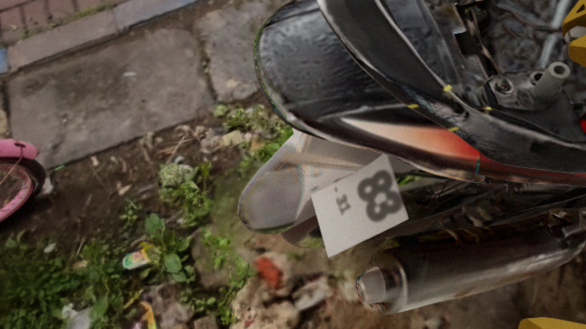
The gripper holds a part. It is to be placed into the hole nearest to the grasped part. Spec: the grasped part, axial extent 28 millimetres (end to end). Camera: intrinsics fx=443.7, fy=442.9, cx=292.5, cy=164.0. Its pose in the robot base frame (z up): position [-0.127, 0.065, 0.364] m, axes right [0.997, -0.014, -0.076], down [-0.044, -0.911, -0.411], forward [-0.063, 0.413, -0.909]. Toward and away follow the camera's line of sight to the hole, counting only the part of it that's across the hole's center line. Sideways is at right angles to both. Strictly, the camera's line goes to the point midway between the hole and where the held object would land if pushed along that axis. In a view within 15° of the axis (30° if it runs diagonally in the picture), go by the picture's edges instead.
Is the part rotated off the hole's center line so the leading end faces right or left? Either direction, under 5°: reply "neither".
right
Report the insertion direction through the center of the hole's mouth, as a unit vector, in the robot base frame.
[0.00, 0.00, -1.00]
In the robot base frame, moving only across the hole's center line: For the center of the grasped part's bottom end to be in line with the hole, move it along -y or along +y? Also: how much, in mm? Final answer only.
+y, 2.9 mm
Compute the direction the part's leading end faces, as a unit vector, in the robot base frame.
[0.20, 0.02, -0.98]
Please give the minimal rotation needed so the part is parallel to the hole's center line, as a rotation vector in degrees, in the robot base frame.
[-1, 12, 0]
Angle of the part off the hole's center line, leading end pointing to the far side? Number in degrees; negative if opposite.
+9
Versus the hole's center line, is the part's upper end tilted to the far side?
no
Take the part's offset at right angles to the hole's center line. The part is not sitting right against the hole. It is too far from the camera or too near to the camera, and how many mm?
Too near to the camera, by 5.0 mm.
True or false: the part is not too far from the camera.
True
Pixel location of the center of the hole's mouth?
(559, 69)
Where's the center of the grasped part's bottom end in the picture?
(568, 56)
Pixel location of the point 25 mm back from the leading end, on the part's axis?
(578, 34)
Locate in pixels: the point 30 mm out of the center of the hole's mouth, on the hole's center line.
(579, 43)
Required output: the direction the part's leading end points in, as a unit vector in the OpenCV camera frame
[0.28, 0.38, 0.88]
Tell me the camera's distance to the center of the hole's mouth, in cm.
39.8 cm
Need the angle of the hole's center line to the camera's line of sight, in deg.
43°
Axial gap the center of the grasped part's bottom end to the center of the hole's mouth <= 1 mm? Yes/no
no
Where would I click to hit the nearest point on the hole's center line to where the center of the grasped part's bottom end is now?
(572, 52)
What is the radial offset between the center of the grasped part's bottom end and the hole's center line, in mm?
5.1 mm
